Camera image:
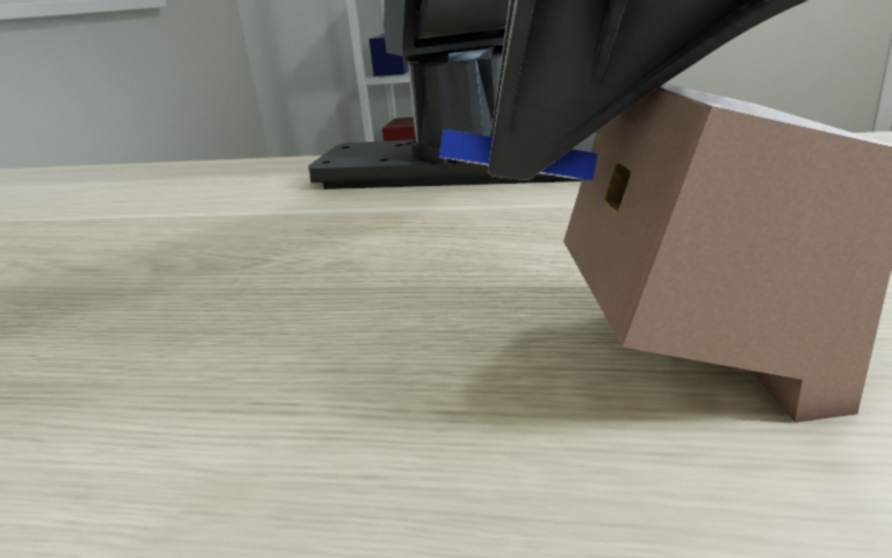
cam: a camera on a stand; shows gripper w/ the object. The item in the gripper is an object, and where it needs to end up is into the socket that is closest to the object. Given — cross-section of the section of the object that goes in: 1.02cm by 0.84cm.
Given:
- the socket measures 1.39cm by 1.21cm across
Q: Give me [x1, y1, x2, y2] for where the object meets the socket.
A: [530, 110, 650, 230]
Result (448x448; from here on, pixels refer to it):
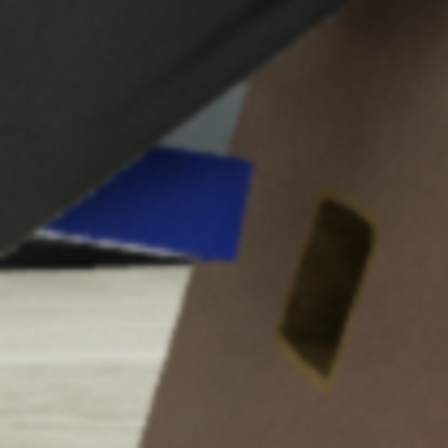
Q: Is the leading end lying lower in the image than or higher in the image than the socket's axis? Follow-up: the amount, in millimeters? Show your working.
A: Leading end at (233, 213), socket at (325, 284)
Gap along the axis ≈ 6.9 mm
Pushed straight in, it lands at (316, 230)
Its miss has a component of 50.8 px toward the top of the picture
Scale that way ≈ 13.19 px/mm
Offset = 50.8 / 13.19 = 3.9 mm
Answer: higher, 3.9 mm
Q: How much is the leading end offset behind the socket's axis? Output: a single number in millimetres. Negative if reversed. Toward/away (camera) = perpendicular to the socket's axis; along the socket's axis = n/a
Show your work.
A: Leading end at (233, 213), socket at (325, 284)
Gap along the axis ≈ 6.9 mm
Pushed straight in, it lands at (316, 230)
Its miss has a component of 22.5 px away from the viewer
Scale that way ≈ 4.25 px/mm
Offset = 22.5 / 4.25 = 5.3 mm
Answer: +5.3
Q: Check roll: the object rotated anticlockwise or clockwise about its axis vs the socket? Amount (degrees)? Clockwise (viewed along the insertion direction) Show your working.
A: Across its leading end, its midline runs from (224, 262) to (242, 163)
Matched to the socket, that would run from (222, 260) to (244, 164)
So it's rolled about 15° anticlockwise
Answer: anticlockwise, 15°
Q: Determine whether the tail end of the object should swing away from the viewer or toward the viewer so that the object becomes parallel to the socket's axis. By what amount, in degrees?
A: toward, 5°
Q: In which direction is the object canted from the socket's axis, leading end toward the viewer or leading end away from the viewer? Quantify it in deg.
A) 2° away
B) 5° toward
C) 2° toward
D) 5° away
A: B
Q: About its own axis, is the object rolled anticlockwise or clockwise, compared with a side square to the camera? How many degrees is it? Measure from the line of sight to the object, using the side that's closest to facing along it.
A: anticlockwise, 4°
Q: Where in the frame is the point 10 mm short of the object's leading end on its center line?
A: (108, 193)
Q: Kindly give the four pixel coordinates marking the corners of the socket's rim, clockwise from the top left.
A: (325, 187), (377, 230), (325, 386), (278, 333)
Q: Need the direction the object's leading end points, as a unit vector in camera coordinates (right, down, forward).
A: [0.99, 0.15, 0.01]
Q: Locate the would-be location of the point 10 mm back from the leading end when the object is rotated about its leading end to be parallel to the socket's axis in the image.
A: (111, 187)
